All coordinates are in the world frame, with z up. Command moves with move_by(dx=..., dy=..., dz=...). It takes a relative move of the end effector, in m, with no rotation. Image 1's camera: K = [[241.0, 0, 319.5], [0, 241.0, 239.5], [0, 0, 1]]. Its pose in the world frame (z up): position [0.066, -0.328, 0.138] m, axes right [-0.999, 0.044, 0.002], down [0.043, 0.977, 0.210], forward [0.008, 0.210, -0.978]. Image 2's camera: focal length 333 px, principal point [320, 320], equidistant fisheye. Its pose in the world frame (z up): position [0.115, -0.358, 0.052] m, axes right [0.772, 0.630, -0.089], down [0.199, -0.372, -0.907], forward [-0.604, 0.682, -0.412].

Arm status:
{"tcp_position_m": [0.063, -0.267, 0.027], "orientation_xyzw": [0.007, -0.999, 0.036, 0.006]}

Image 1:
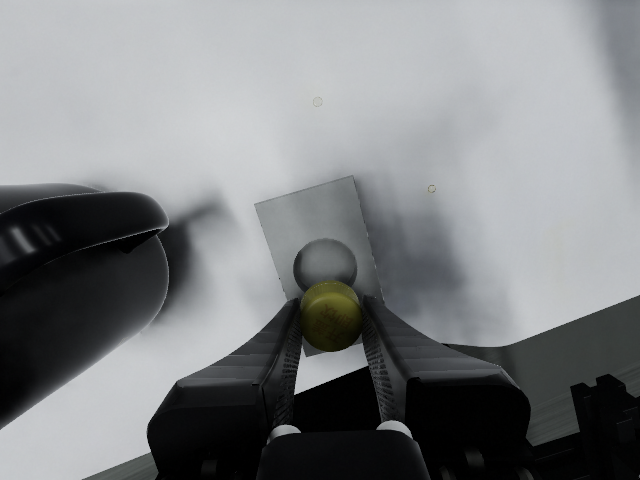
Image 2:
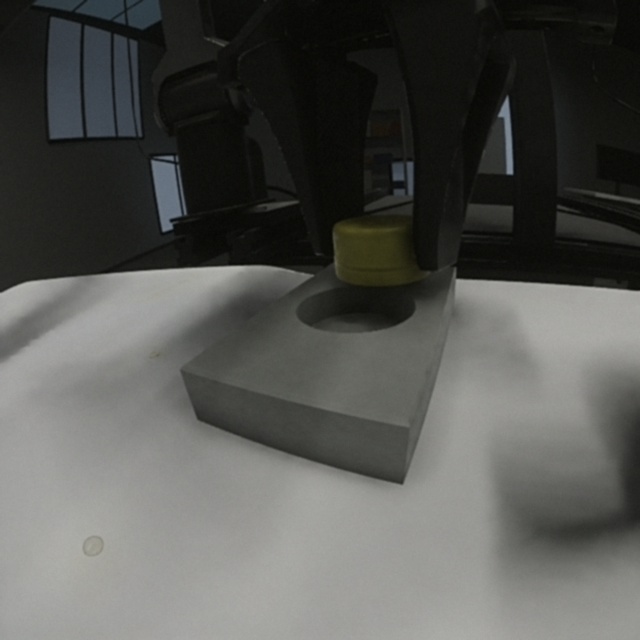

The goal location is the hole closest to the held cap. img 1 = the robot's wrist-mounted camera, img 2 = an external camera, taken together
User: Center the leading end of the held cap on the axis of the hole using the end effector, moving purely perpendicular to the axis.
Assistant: move_by(dx=0.002, dy=-0.019, dz=0.000)
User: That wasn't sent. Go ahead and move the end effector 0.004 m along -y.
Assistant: move_by(dx=0.000, dy=-0.004, dz=0.000)
